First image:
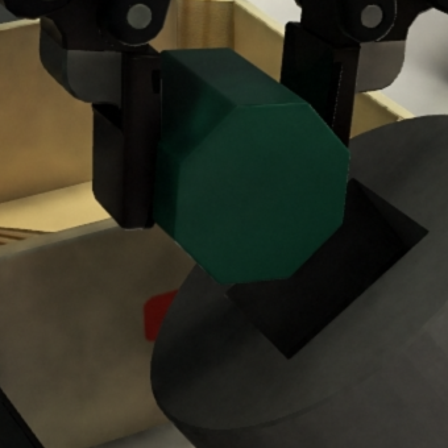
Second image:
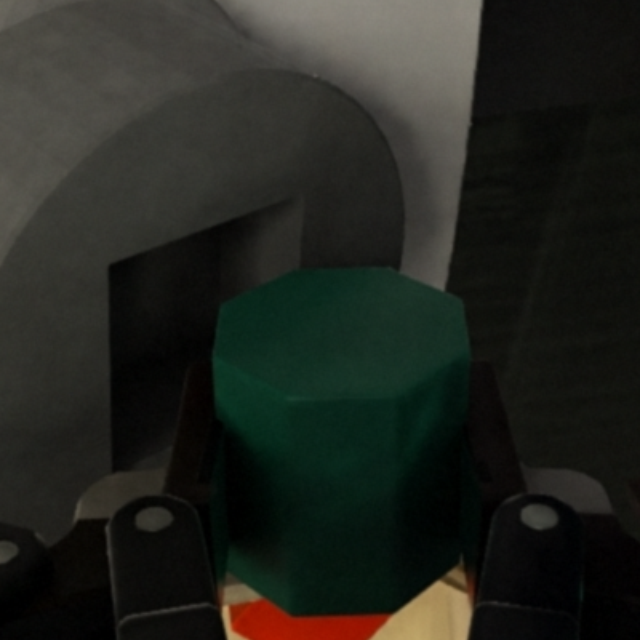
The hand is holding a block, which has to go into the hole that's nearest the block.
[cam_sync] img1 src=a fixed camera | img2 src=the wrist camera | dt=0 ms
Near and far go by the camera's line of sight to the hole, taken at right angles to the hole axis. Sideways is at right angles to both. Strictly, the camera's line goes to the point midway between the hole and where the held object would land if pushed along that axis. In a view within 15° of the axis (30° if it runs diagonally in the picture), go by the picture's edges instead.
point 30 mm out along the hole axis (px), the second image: [326, 423]
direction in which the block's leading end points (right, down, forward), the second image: [-0.71, -0.32, 0.62]
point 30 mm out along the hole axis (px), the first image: [240, 164]
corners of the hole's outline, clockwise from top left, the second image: [106, 263], [304, 193], [291, 390], [112, 474]
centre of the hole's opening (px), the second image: [208, 333]
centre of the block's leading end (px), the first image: [276, 217]
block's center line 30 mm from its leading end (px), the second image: [396, 467]
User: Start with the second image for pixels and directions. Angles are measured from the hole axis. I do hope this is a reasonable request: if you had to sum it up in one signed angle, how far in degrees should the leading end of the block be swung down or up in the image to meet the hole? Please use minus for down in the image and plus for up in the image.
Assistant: +7°
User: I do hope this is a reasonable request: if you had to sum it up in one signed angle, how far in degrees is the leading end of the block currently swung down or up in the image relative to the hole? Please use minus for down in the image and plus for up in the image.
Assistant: -7°
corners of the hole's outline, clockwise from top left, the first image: [222, 293], [352, 177], [431, 231], [288, 360]
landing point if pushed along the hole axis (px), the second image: [211, 353]
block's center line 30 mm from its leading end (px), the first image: [191, 125]
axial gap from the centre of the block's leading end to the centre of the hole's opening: 13 mm
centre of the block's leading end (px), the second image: [260, 391]
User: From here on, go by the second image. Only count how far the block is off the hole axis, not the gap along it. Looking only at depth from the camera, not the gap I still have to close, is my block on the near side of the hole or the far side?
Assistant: It's on the far side.
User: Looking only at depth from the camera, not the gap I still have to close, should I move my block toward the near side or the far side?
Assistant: Toward the near side.
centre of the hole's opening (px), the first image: [322, 263]
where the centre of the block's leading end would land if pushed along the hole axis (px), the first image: [311, 260]
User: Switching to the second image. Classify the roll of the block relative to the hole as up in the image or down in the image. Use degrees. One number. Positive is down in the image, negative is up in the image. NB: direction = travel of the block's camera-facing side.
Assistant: 1
